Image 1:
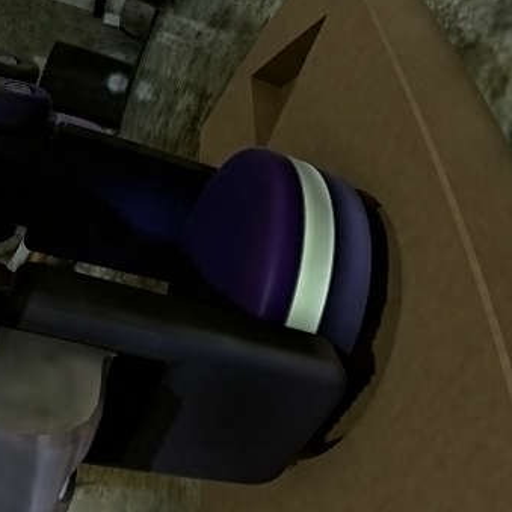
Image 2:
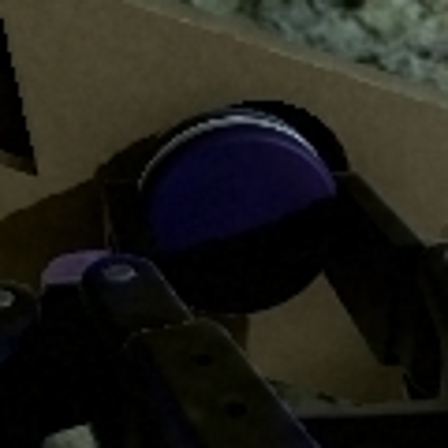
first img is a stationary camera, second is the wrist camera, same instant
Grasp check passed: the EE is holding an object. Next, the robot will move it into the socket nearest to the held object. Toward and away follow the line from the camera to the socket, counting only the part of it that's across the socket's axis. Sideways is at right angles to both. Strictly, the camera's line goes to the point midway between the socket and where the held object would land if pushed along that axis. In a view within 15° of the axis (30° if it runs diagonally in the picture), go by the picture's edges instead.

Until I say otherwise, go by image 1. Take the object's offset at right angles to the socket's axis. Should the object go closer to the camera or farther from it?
Closer
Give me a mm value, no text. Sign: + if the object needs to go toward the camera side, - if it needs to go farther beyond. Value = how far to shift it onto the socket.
5
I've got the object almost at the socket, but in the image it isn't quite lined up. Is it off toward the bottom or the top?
top
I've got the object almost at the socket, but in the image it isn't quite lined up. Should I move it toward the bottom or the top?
bottom
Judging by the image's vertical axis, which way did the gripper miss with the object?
Up
